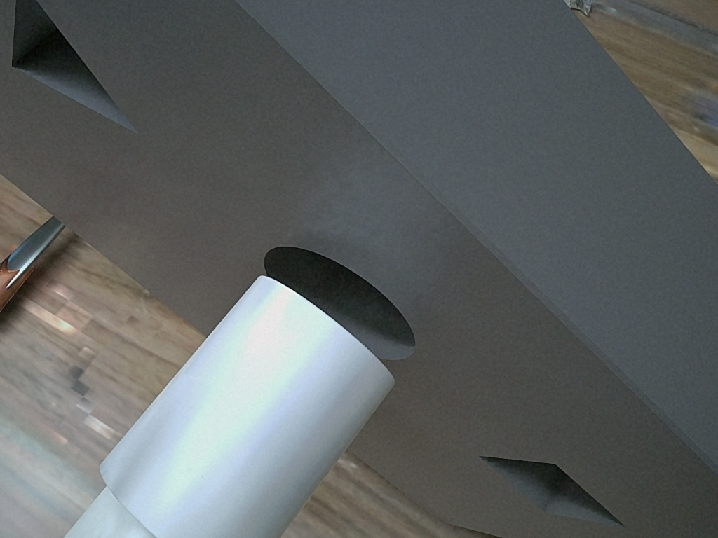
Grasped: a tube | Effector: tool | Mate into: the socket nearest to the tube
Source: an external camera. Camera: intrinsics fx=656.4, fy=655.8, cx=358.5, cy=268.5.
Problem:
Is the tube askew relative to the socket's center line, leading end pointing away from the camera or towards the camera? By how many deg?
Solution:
Towards, 12°
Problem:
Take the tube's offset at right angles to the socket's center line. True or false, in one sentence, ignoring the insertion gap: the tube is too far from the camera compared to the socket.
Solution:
False, it is not too far from the camera.
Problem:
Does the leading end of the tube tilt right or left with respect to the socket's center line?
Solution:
Right
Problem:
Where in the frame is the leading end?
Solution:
(326, 330)
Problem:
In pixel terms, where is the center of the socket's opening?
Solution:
(337, 306)
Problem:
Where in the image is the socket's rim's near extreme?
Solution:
(358, 274)
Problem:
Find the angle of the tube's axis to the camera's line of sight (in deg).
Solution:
82°
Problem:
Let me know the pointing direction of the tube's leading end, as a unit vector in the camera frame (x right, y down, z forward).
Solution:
[0.61, -0.76, 0.23]
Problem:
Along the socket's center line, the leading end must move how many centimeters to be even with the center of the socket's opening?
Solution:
0.63 cm
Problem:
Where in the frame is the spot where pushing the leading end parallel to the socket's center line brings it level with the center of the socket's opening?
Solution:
(343, 305)
